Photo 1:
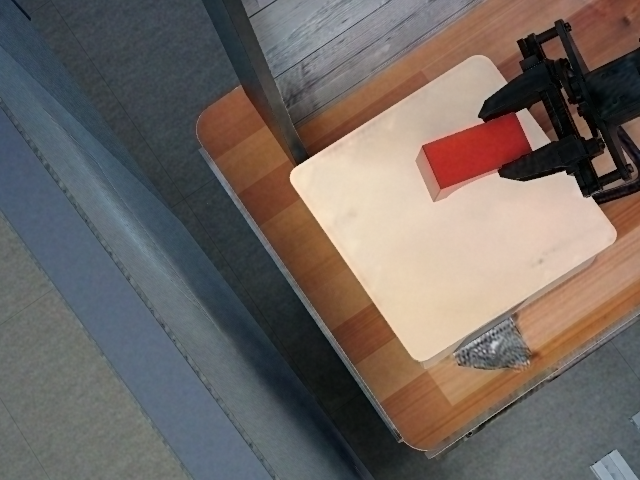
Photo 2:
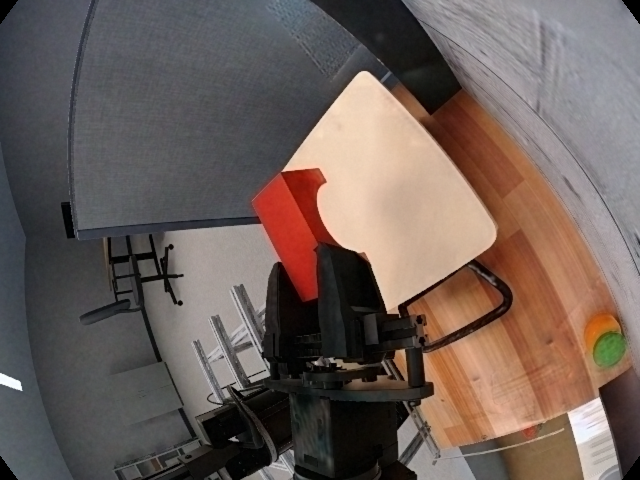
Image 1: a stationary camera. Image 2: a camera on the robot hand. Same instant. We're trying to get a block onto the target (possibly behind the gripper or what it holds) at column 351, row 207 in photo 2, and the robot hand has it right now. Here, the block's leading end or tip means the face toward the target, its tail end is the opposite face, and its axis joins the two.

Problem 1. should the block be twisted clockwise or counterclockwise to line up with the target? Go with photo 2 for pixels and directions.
counterclockwise
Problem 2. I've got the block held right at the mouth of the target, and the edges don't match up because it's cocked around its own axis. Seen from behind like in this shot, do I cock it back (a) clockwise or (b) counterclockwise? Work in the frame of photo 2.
b
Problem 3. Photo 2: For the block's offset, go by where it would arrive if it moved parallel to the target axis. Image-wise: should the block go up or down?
Up
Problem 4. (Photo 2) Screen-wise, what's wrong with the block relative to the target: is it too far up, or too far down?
It's too far down on the screen.
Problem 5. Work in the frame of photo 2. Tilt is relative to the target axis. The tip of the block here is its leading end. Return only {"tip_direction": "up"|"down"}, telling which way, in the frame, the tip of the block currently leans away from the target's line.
{"tip_direction": "up"}
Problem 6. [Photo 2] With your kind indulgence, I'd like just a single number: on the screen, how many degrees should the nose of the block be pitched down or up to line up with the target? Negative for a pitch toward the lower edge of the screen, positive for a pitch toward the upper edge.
-10°
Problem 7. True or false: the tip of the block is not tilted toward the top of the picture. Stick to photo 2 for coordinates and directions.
False
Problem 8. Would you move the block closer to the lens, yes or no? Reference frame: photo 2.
No
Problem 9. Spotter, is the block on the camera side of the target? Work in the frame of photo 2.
Yes
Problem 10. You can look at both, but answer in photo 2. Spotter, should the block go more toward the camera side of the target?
No
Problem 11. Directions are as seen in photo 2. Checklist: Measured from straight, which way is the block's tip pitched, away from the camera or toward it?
The tip is pitched 4° away from the camera.
